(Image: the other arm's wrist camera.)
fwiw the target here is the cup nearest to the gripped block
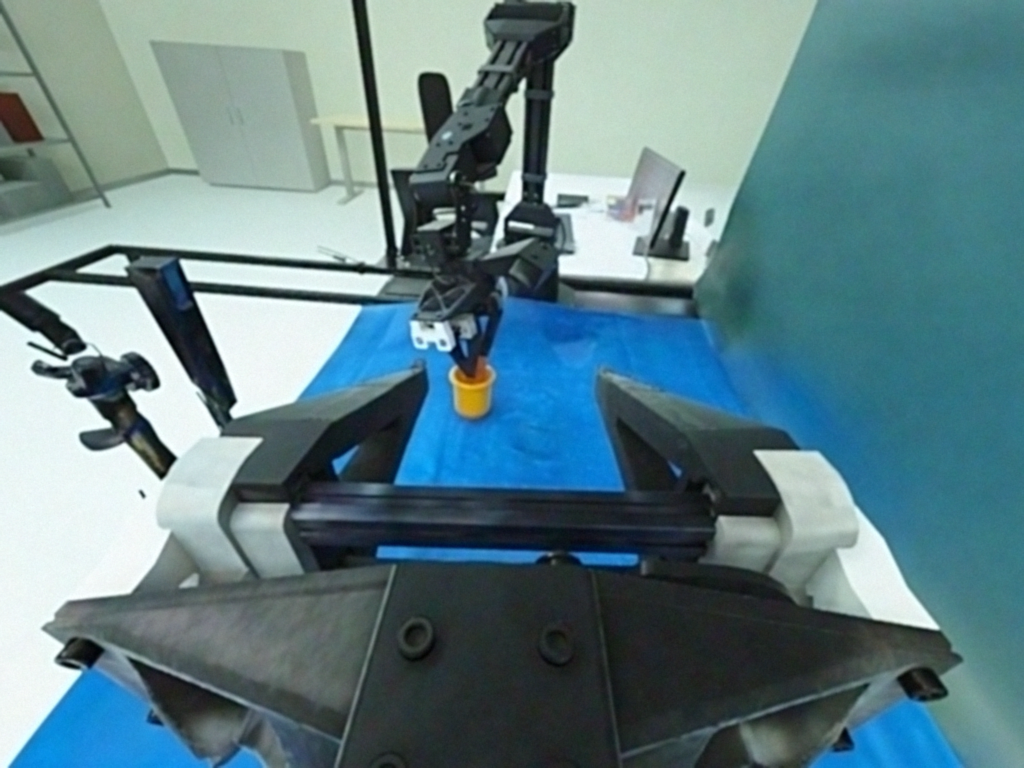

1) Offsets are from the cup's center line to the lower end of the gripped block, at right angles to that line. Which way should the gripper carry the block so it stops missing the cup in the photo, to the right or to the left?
It should carry it to the left.
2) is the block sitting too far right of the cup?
yes
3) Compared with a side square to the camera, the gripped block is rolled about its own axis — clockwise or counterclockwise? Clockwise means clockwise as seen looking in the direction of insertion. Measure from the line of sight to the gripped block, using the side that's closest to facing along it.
clockwise
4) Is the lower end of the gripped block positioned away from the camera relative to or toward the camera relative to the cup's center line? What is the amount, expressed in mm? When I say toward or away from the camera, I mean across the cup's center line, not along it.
Unclear from this view: somewhere between 10.0 mm toward and 0.0 mm. I'd look again from closer, or from another side.
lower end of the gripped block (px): (474, 376)
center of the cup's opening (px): (472, 374)
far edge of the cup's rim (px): (472, 363)
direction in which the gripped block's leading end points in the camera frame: [-0.12, 0.79, 0.60]
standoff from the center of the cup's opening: 1.2 mm
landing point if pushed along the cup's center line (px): (474, 376)
